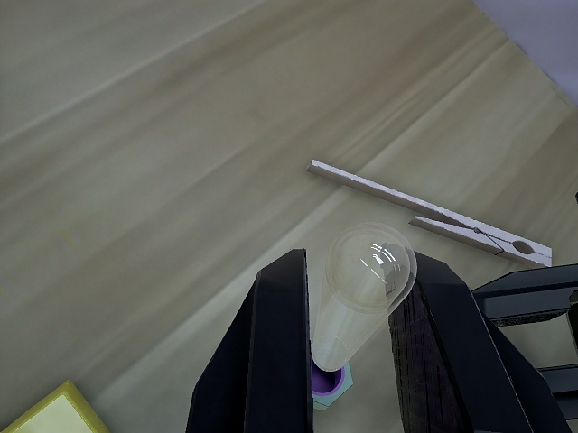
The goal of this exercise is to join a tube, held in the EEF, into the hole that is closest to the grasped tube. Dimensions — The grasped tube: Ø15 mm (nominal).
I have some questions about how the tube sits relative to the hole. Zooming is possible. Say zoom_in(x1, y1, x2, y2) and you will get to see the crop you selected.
zoom_in(260, 300, 390, 430)
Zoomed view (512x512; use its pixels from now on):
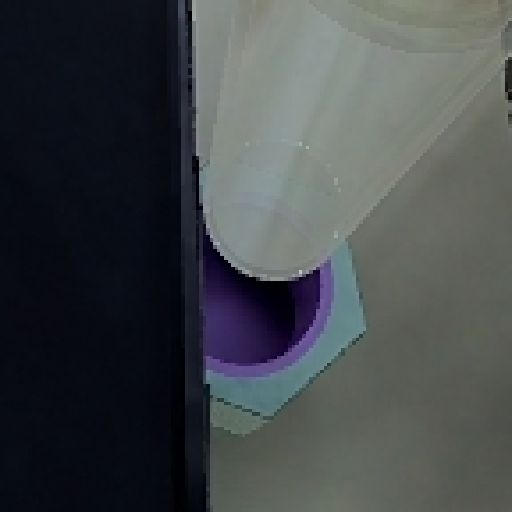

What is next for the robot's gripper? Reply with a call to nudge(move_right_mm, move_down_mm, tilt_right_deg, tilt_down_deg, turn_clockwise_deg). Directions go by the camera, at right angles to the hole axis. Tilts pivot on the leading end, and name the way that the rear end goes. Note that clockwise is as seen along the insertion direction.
nudge(-3.3, 7.4, 1, -2, 0)

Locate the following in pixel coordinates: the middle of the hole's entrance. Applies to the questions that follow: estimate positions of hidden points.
(243, 283)

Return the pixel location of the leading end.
(275, 206)

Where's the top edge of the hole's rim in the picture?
(241, 203)

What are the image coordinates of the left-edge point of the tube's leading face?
(203, 206)

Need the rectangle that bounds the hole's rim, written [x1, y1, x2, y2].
[165, 203, 320, 364]

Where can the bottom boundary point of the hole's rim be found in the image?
(245, 365)

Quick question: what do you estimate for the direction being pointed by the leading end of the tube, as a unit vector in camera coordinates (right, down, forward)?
[0.03, 0.34, 0.94]

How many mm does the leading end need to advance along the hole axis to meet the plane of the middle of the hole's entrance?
Hard to tell when looking along the axis: roughly 0 to 11 mm. A look from the side would settle it.

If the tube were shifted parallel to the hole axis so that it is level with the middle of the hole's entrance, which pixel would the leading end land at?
(273, 210)

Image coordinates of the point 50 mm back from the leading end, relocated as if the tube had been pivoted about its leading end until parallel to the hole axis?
(313, 125)

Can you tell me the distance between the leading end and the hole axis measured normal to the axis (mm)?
8.1 mm
